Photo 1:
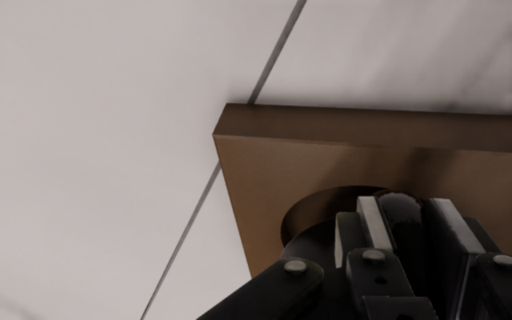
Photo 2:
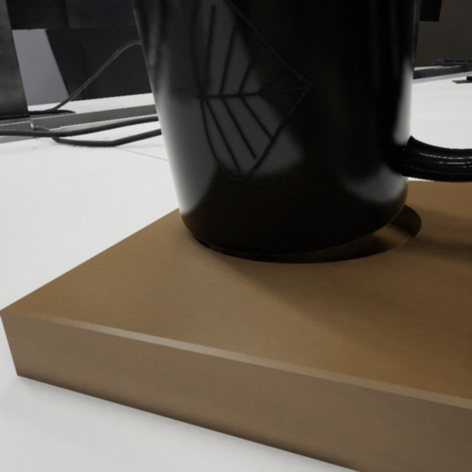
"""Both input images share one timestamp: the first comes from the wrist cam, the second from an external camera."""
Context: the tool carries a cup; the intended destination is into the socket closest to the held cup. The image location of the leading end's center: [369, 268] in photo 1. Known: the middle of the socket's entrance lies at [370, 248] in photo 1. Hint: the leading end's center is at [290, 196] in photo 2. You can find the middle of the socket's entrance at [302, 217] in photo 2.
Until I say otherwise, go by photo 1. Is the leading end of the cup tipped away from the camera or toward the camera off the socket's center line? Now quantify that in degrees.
Away, 1 degree
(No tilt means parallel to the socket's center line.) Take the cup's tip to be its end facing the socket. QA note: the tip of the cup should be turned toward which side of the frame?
Right
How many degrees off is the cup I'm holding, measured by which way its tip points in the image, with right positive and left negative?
-10°
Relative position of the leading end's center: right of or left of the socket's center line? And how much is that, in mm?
Right, 0.6 mm
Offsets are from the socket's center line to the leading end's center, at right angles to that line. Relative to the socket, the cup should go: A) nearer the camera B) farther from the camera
A
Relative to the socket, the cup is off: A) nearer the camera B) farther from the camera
B
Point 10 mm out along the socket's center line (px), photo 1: [368, 267]
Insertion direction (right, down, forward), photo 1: [0.25, -0.70, 0.67]
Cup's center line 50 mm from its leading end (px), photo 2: [276, 56]
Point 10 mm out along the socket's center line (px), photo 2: [301, 192]
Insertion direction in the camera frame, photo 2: [0.07, 0.93, 0.35]
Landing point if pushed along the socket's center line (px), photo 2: [290, 217]
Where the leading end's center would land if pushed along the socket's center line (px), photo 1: [371, 254]
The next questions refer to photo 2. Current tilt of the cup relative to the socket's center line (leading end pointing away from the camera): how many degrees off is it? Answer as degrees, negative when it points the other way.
10
